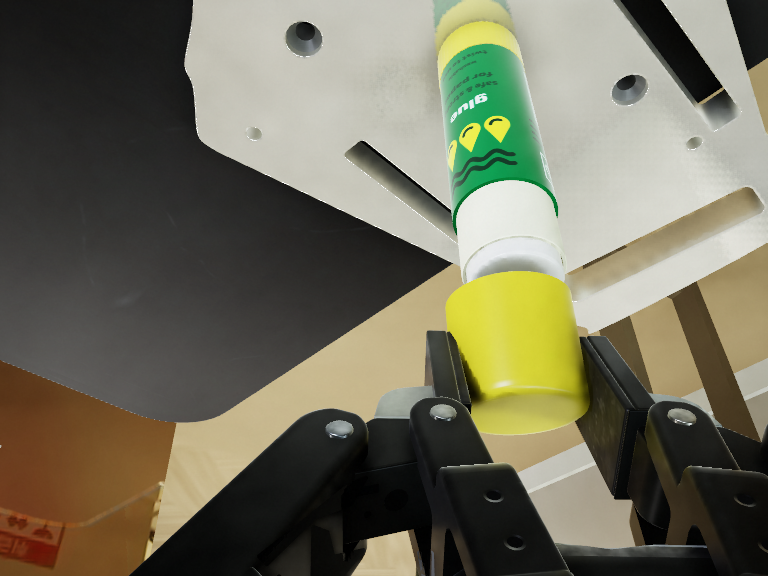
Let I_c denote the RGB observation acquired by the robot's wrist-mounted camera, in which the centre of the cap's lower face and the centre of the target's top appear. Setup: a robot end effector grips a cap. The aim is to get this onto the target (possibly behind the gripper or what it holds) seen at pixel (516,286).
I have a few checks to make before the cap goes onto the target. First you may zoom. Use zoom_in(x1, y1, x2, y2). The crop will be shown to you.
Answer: zoom_in(420, 230, 650, 460)
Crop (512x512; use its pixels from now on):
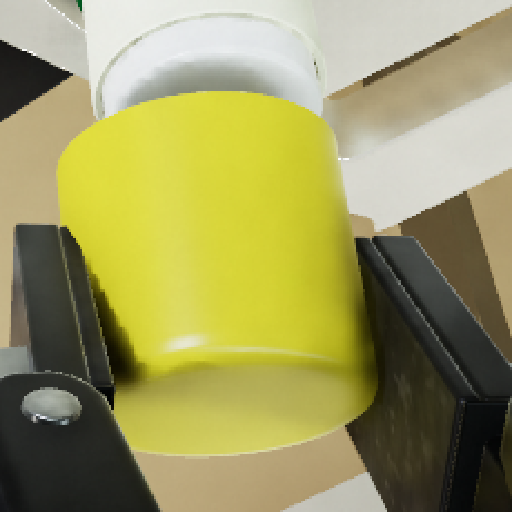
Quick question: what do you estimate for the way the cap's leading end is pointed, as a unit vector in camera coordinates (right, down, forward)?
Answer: [-0.02, -0.86, 0.51]
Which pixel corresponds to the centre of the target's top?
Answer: (214, 126)
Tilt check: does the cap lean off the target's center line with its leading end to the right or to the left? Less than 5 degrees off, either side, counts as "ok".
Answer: ok
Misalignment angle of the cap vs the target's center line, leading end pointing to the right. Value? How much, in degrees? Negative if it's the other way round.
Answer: 1
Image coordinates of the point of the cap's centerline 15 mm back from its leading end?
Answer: (210, 284)
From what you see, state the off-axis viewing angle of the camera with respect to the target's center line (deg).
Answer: 50
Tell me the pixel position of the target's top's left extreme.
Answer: (107, 142)
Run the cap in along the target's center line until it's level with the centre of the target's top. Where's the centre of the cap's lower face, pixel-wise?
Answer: (190, 130)
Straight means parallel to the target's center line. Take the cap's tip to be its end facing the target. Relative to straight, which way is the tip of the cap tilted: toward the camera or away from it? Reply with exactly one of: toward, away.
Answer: toward
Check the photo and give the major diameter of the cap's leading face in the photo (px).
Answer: 281
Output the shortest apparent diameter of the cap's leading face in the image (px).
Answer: 134
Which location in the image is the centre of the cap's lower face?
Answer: (194, 163)
